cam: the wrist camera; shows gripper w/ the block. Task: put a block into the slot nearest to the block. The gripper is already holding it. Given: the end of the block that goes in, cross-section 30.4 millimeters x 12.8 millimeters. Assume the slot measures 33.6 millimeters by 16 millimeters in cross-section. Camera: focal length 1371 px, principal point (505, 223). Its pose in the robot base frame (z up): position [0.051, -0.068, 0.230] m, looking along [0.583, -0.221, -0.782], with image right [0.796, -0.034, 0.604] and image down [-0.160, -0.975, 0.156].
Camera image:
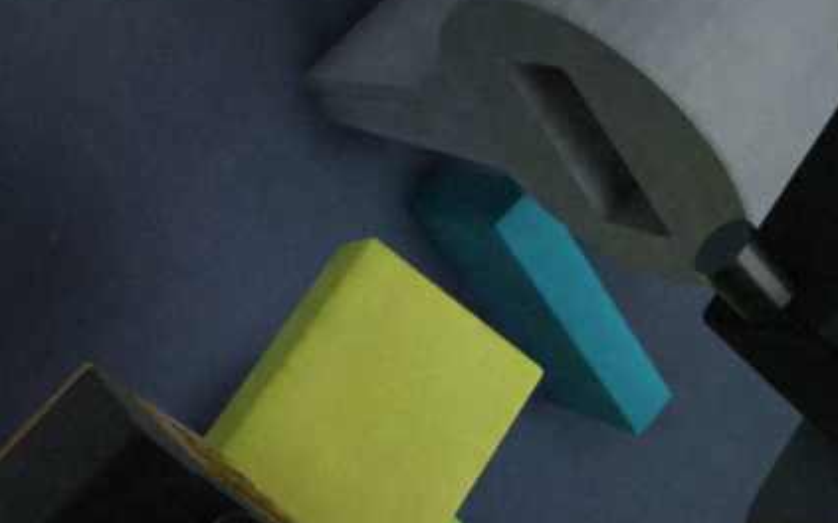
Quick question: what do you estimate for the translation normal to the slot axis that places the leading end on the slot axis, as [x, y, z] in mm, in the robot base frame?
[0.8, -1.1, -1.6]

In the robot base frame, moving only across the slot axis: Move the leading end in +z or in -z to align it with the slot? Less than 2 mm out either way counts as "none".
none

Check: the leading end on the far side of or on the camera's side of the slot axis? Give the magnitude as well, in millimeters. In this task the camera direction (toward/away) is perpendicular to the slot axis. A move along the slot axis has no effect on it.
Camera's side, 2.0 mm

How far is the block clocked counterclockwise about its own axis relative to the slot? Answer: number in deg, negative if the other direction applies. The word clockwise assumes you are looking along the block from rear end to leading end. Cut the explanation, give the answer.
+20

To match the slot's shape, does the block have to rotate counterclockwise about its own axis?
No

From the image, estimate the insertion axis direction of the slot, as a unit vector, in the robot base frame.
[0.82, 0.58, 0.00]

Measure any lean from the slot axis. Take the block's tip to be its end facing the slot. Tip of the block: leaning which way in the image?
Left

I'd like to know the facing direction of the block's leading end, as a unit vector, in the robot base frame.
[0.74, 0.67, -0.07]

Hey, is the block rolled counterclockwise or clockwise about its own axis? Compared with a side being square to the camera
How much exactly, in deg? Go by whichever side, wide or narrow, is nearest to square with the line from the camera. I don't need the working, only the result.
Clockwise, 16°

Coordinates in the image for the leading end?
(444, 304)

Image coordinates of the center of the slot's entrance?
(587, 150)

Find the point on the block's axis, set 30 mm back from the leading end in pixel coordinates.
(318, 492)

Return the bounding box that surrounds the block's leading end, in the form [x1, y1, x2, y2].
[344, 235, 543, 369]

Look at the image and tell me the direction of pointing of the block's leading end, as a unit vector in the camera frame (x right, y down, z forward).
[0.52, -0.78, 0.34]

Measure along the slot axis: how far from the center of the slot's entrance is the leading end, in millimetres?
32.3 mm

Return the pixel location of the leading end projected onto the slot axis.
(443, 308)

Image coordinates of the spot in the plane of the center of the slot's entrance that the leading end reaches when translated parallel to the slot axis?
(589, 144)
